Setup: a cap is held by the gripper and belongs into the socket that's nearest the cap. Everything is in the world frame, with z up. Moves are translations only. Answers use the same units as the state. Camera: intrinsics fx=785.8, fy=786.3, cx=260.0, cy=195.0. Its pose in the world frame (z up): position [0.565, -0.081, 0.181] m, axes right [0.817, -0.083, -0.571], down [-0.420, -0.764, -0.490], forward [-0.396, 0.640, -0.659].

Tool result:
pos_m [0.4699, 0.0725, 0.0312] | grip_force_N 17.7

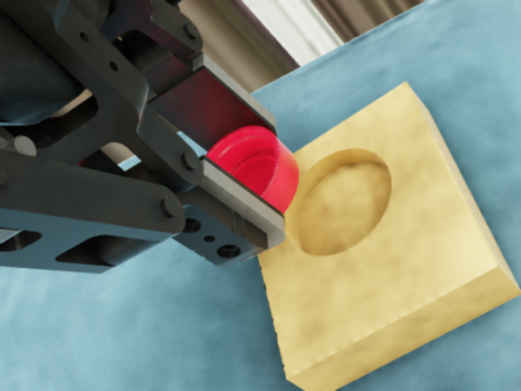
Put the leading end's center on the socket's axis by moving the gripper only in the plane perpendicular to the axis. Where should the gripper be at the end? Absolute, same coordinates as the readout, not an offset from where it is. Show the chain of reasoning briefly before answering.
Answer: Now at [0.4699, 0.0725, 0.0312]
Move by [0.0219, -0.0105, 0.0000]
x: 0.4699 + 0.0219 = 0.4918
y: 0.0725 - 0.0105 = 0.0620
z: 0.0312 + 0.0000 = 0.0312
Final answer: [0.4918, 0.0620, 0.0312]
